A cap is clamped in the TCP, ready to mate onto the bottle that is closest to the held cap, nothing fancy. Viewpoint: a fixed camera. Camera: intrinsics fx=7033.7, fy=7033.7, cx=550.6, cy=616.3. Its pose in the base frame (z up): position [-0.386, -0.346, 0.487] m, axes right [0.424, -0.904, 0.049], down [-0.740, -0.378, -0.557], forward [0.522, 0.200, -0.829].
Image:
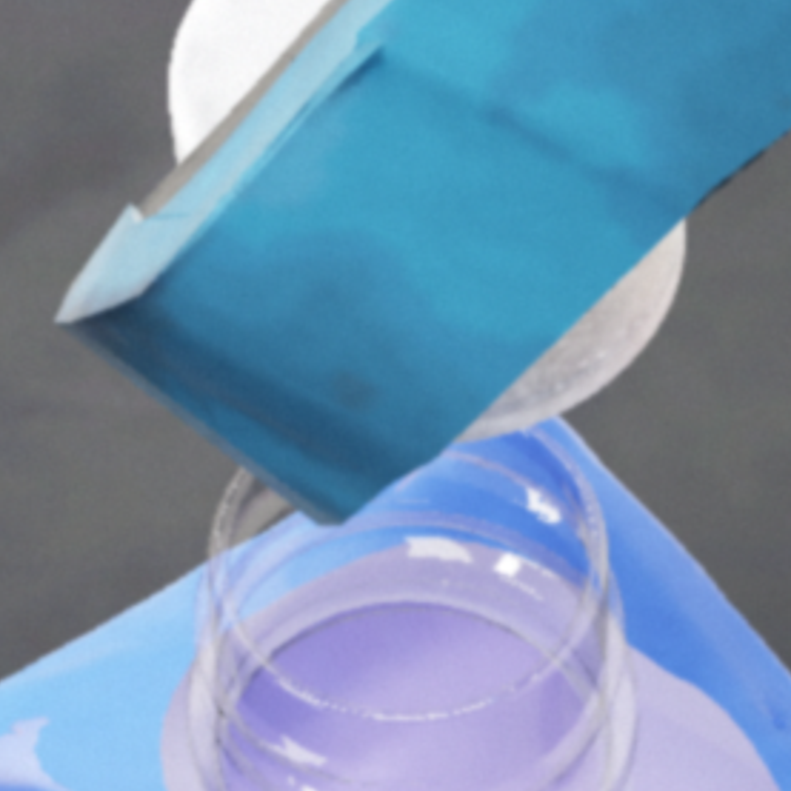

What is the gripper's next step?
Swing the cap's tail end 7° right, pivoting on its leading end. Shift the cap 0.9 mm left and 16.9 mm to the near side. Then slide it straight on.
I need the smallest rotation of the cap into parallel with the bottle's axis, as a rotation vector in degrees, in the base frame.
[7, 2, 0]
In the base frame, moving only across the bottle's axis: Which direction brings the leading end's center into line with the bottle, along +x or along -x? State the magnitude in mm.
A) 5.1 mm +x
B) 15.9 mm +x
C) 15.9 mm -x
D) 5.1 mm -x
C
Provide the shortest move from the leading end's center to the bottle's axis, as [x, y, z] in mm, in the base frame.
[-15.9, -5.8, 0.0]
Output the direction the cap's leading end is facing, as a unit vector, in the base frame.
[0.04, -0.12, -0.99]
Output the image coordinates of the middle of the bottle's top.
(408,548)
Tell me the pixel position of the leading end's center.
(437,245)
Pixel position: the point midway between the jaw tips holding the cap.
(270,161)
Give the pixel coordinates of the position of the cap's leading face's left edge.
(189,249)
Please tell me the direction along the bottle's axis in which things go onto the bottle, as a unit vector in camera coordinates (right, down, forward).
[-0.05, 0.56, 0.83]
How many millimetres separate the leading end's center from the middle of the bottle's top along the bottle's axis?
19.3 mm
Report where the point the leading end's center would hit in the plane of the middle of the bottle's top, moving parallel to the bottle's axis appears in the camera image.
(428,383)
